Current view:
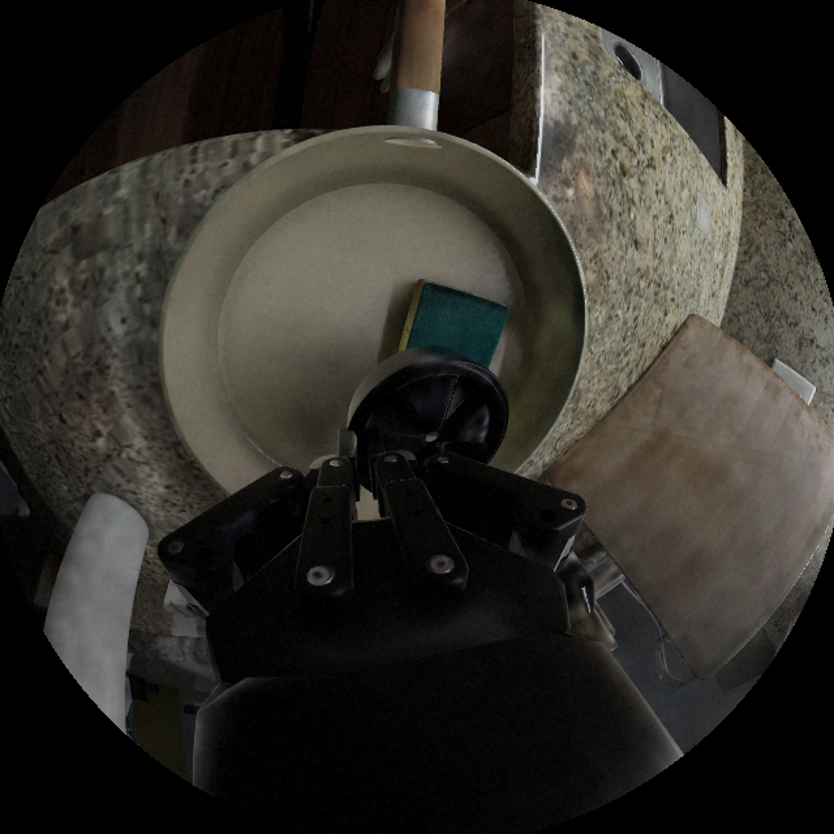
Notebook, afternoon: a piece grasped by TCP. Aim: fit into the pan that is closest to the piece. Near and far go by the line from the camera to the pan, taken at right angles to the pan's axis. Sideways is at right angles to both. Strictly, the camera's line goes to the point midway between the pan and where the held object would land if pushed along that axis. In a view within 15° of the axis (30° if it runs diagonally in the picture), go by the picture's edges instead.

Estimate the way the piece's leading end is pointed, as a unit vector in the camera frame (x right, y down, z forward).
[-0.28, -0.47, 0.84]

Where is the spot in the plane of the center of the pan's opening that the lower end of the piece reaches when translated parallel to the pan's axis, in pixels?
(419, 409)

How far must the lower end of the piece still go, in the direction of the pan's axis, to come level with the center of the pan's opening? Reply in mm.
5 mm

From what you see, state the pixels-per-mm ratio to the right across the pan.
1.7

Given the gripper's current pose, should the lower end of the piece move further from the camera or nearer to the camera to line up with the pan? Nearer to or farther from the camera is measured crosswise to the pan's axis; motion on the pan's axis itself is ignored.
Nearer

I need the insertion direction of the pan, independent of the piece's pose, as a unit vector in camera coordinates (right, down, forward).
[-0.31, -0.54, 0.79]

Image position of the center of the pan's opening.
(407, 388)

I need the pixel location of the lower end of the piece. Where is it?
(421, 414)

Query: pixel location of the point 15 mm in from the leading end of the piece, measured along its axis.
(429, 426)

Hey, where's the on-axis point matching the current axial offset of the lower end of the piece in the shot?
(409, 392)

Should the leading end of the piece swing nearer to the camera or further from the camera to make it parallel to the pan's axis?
Nearer

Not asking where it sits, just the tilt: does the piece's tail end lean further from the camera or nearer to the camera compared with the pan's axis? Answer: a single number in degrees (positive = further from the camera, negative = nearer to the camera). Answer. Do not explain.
-5

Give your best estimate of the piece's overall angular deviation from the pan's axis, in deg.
5
